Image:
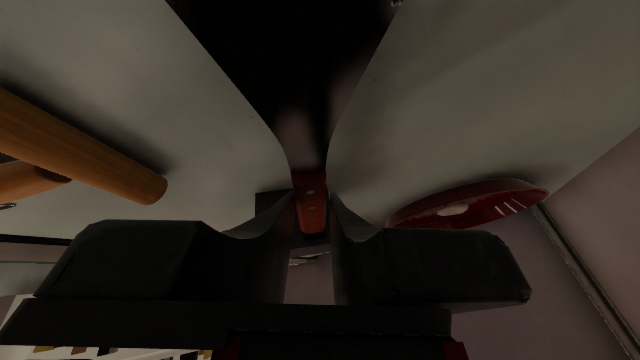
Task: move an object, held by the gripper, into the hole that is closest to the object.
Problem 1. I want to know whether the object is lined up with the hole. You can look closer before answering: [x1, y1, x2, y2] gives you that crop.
[270, 170, 370, 270]
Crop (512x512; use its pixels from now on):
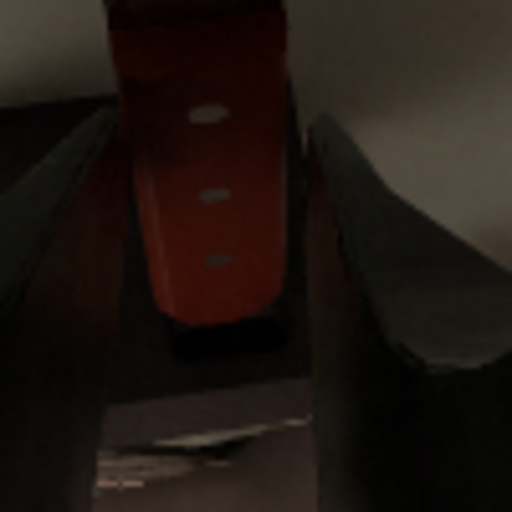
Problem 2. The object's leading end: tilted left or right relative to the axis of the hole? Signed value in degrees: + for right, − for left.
-1
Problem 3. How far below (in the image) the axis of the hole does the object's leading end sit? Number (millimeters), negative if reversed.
-2.9
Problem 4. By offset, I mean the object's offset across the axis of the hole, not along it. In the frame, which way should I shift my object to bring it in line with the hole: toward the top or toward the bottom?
bottom
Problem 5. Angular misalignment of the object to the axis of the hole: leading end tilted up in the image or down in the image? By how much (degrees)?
down, 1 degree
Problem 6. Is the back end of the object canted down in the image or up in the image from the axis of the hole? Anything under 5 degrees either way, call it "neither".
neither
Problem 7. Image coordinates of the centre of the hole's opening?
(228, 317)
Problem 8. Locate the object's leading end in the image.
(218, 288)
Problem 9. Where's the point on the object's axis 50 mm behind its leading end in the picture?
(211, 204)
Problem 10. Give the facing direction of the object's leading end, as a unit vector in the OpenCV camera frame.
[-0.01, 0.49, 0.87]
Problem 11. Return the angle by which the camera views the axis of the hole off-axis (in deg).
14 degrees
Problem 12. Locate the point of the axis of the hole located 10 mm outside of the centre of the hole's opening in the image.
(227, 306)
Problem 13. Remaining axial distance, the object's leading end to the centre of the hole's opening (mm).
Unclear when looking along the axis: roughly 3 to 28 mm. A look from the side would settle it.
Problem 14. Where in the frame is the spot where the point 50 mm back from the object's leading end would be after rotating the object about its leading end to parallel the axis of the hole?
(209, 208)
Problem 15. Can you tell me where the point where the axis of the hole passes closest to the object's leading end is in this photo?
(227, 302)
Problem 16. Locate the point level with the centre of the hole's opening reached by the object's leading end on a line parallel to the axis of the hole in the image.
(220, 305)
